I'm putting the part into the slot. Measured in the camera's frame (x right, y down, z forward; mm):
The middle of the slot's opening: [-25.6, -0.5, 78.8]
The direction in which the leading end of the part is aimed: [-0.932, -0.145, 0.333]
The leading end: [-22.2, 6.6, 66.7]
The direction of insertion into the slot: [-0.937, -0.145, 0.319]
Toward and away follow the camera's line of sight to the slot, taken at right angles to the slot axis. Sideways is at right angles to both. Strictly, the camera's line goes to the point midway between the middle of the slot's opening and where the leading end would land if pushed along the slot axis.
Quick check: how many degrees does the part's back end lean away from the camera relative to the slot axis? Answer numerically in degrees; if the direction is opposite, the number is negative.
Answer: -1

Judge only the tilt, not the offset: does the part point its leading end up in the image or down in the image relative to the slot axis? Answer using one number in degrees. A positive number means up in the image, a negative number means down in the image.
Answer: 0

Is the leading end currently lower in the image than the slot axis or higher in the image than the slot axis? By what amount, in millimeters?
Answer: lower, 7.6 mm

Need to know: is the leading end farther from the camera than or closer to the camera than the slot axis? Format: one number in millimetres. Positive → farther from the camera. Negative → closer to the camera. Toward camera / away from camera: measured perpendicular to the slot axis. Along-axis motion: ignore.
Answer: -9.3
